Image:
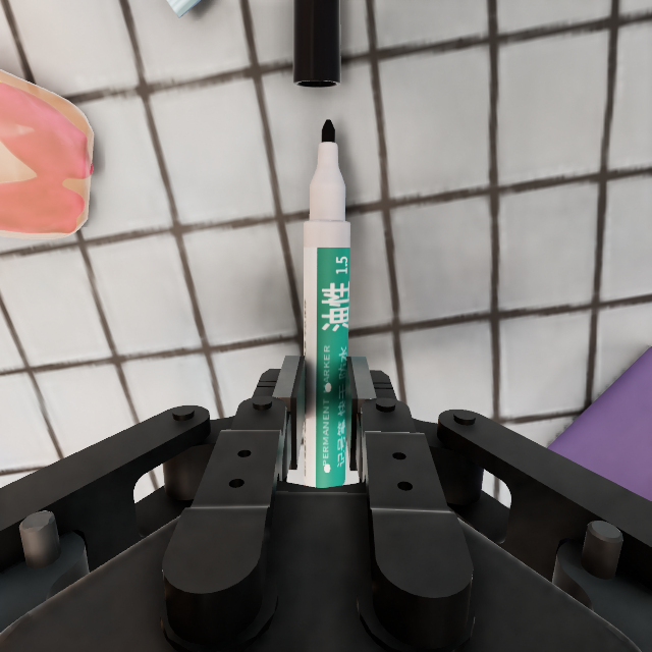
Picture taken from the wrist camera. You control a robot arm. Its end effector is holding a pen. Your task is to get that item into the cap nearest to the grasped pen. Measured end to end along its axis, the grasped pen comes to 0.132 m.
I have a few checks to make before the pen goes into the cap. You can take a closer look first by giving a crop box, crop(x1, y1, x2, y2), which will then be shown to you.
crop(230, 40, 430, 240)
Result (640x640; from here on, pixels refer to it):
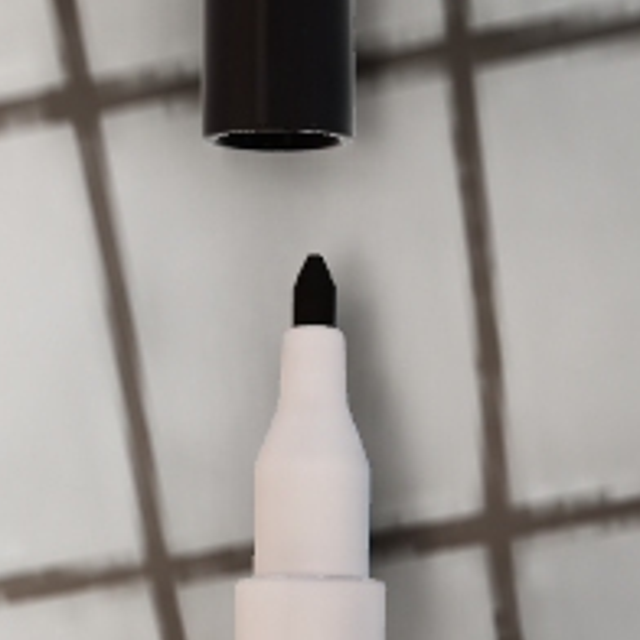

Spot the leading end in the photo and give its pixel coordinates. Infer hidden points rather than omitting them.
(314, 256)

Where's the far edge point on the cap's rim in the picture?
(278, 150)

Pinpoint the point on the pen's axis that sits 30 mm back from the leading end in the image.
(311, 567)

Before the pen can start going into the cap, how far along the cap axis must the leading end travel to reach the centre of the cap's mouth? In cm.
1.07 cm

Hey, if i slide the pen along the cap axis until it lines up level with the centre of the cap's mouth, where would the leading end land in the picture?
(315, 134)

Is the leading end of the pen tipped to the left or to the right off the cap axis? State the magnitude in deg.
Right, 0.5°

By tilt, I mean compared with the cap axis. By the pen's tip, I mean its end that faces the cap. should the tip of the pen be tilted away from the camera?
no

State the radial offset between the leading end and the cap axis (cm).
0.57 cm
